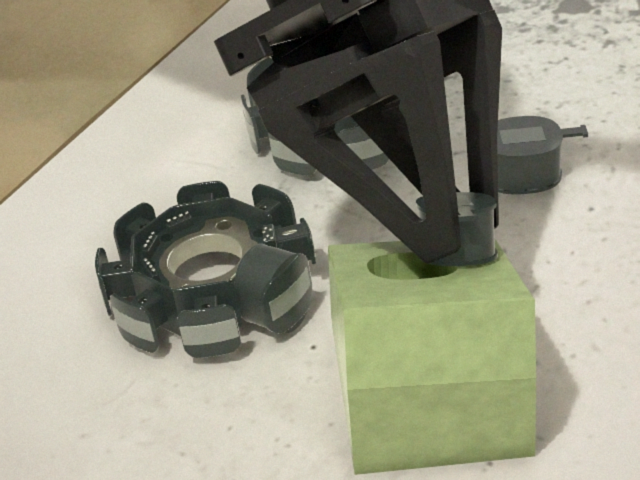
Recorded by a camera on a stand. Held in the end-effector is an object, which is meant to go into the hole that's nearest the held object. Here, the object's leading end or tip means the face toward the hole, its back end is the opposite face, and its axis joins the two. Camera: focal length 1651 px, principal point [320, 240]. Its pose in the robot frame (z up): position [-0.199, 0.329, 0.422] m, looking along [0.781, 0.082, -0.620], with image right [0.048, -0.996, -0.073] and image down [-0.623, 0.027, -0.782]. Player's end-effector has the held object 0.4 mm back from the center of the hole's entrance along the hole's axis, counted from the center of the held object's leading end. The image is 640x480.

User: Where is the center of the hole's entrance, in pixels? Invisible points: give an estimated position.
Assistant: [412, 265]
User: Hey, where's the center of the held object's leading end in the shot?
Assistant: [457, 255]
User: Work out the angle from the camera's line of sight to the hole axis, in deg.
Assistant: 75 degrees
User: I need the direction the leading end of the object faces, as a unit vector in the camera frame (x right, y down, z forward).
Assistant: [0.05, 0.97, 0.22]
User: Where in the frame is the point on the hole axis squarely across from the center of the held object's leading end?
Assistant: [412, 264]
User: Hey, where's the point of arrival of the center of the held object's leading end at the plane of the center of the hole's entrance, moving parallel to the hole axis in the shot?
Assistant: [457, 256]
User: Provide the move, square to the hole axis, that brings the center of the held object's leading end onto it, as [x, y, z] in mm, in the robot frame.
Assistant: [-9.3, 16.4, 4.2]
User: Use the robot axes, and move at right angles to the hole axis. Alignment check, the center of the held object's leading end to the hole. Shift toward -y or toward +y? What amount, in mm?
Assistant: +y, 16 mm
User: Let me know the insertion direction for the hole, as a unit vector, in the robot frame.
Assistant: [-0.41, 0.00, -0.91]
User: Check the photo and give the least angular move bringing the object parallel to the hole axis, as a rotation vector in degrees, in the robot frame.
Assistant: [0, -2, 0]
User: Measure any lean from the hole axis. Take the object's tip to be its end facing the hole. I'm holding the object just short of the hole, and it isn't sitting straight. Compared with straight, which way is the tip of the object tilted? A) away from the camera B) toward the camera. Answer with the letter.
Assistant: B
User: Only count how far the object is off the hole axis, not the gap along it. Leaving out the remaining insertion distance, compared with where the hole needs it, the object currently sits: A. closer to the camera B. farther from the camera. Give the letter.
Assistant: B
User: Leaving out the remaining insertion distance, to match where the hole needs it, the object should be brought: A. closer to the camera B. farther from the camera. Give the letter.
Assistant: A
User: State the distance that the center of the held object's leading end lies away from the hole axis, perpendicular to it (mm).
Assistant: 19 mm
